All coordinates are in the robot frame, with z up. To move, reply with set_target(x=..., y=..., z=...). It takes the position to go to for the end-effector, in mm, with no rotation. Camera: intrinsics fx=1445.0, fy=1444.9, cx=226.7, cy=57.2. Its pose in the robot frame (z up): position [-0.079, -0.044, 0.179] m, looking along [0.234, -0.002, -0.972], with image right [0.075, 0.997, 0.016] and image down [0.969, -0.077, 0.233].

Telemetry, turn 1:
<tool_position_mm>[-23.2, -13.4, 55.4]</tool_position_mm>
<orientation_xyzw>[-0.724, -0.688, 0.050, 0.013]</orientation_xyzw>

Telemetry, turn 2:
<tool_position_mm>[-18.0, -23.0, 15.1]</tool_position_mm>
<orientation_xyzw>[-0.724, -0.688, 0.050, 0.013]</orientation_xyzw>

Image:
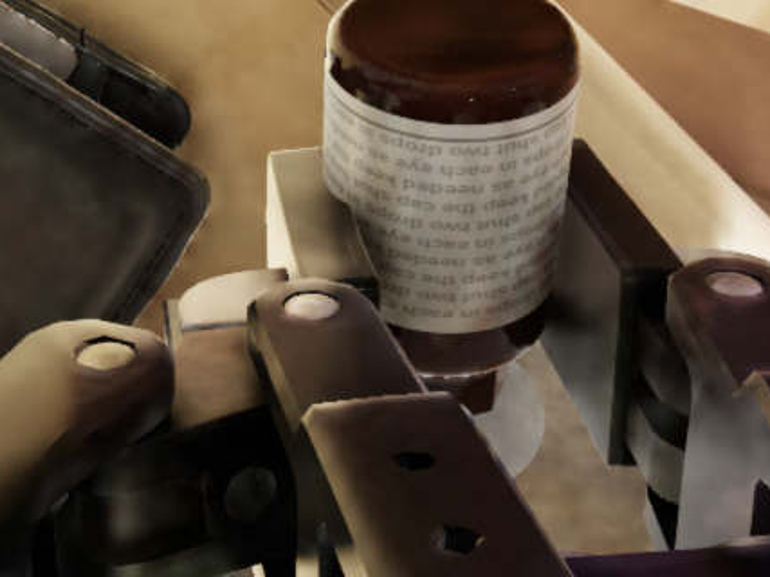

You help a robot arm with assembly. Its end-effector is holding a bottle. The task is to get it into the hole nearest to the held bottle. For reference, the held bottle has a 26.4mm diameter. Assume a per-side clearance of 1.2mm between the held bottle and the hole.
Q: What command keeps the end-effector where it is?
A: set_target(x=-18.0, y=-23.0, z=15.1)
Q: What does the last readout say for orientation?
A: [-0.724, -0.688, 0.050, 0.013]
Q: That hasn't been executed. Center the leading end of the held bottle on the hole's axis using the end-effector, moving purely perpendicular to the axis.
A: set_target(x=-19.1, y=-22.4, z=12.0)
